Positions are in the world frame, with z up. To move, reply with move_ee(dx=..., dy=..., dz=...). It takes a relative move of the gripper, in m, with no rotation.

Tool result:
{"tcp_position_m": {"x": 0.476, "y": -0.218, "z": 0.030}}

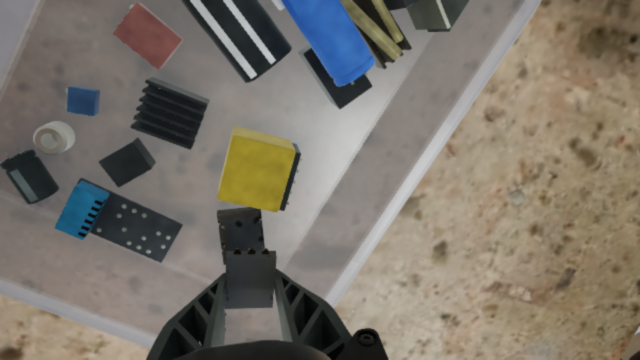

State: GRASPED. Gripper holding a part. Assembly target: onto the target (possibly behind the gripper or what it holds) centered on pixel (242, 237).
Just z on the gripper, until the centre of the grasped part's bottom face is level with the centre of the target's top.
move_ee(dx=0.000, dy=0.000, dz=-0.023)

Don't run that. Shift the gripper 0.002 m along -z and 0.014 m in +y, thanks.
move_ee(dx=0.000, dy=0.014, dz=-0.002)
